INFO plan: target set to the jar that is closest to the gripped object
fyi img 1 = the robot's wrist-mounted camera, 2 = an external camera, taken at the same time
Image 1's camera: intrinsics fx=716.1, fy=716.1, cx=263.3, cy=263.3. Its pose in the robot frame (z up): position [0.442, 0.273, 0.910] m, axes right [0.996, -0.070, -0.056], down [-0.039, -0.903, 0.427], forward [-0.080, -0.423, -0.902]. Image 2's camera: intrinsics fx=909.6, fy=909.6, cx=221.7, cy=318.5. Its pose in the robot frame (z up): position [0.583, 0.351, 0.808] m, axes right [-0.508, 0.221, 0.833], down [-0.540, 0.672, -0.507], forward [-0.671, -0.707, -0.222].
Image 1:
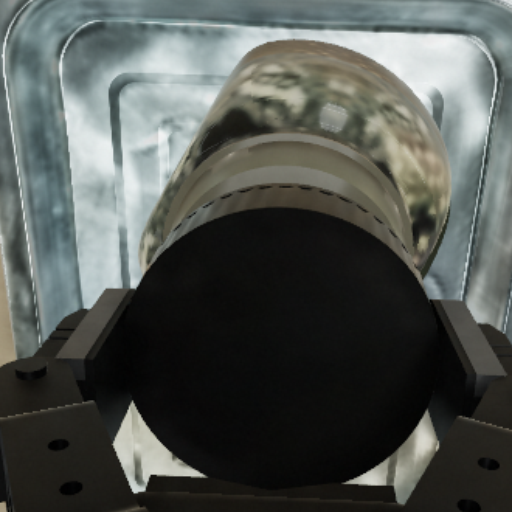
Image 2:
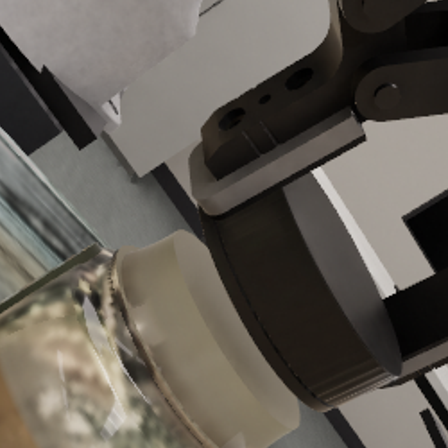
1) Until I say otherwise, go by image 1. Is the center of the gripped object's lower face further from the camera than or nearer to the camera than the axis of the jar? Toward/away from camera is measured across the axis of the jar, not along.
further

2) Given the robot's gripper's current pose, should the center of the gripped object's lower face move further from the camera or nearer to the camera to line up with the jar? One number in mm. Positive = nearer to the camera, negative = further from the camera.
+5.6

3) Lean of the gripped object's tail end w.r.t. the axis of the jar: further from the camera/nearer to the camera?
nearer

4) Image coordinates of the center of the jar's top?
(284, 280)

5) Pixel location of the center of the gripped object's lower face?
(282, 322)

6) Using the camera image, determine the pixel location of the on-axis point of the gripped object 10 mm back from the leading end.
(281, 341)

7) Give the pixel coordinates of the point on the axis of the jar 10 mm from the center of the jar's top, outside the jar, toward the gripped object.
(283, 300)

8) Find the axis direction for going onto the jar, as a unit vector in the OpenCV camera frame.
[0.06, -0.43, 0.90]

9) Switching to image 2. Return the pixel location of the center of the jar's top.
(239, 327)

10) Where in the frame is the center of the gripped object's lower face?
(268, 292)

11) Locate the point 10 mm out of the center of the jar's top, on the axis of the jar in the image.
(274, 305)

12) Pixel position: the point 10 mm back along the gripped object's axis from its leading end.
(304, 273)

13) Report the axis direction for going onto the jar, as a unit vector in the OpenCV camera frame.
[-0.83, 0.51, 0.22]

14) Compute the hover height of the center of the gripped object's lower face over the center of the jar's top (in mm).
9.6 mm

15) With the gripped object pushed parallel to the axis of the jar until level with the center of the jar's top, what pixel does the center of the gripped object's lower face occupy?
(235, 312)

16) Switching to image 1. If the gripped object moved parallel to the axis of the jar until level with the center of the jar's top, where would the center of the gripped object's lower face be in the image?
(283, 301)

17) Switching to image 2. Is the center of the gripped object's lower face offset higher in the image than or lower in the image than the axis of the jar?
higher

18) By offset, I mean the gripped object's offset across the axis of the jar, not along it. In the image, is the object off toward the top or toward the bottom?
Top
